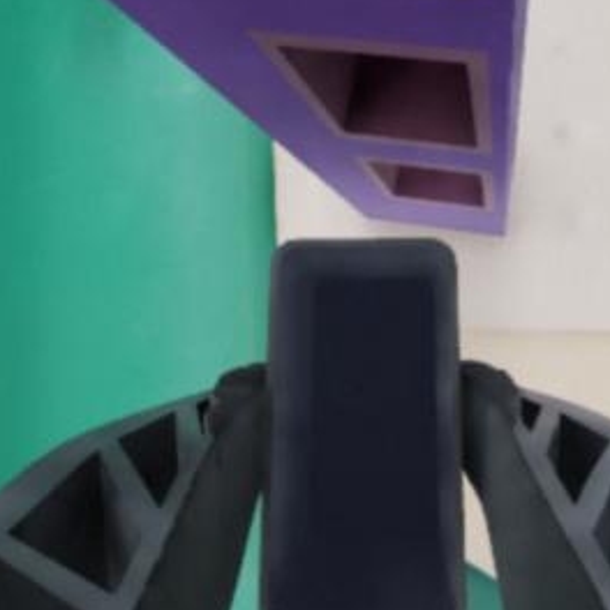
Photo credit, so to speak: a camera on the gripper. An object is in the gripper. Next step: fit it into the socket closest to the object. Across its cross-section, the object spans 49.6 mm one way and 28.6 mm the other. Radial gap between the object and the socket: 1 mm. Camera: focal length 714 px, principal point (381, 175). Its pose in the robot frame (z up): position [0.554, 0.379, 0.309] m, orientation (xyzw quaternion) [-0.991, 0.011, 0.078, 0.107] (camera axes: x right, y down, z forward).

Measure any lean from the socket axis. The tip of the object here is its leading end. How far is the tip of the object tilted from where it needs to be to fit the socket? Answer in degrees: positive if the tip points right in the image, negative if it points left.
-9.2°
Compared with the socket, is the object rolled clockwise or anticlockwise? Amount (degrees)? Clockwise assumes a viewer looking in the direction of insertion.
7.7° clockwise
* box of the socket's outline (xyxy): [275, 45, 477, 147]
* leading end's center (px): (369, 258)
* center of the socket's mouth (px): (392, 104)
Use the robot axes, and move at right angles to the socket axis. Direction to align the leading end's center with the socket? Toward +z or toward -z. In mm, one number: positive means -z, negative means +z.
-3.3
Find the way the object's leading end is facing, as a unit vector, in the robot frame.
[0.00, 1.00, -0.03]
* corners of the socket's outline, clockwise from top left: (275, 45), (467, 63), (477, 147), (343, 132)
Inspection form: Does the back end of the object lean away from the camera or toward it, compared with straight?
The back end leans 3.5° toward the camera.
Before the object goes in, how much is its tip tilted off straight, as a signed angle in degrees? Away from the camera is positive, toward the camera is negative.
+3.5°
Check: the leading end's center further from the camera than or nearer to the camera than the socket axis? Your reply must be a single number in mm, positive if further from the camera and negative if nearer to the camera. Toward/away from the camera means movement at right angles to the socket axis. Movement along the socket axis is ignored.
+3.3
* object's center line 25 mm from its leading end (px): (369, 398)
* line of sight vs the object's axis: 82.7°
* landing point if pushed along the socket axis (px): (394, 110)
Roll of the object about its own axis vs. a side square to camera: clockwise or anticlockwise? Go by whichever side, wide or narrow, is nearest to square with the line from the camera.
anticlockwise
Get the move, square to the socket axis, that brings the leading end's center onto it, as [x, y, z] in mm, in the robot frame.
[0.2, 0.0, 3.3]
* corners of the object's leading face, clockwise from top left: (276, 238), (450, 237), (434, 272), (314, 273)
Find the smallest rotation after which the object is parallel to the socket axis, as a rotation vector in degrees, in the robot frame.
[2, 0, -10]
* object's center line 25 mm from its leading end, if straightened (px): (347, 395)
